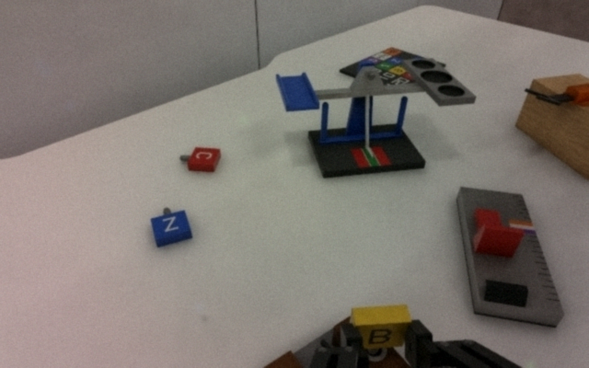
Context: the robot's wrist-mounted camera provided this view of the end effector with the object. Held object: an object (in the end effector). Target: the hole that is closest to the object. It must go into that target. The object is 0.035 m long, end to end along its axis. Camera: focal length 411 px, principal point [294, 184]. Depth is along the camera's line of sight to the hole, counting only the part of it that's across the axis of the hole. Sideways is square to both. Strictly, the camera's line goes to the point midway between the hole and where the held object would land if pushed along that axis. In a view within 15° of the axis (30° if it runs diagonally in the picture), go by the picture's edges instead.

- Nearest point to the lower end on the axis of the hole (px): [373, 347]

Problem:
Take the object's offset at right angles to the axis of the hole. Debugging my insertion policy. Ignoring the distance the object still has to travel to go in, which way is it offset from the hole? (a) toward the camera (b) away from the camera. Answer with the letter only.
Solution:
a

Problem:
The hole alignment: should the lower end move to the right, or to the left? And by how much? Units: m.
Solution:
Right, 0.0004 m
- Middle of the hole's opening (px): [373, 348]
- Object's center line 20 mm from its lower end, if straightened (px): [377, 328]
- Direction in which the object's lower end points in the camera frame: [0.01, 0.74, 0.68]
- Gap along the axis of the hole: 0.0014 m
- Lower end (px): [372, 349]
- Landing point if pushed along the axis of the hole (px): [371, 351]

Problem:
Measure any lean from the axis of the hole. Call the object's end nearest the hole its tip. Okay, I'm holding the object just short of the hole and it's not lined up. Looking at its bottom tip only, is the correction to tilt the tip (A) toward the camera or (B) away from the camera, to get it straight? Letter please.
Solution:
A

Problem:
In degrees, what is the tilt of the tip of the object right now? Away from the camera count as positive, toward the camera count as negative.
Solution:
+4.1°
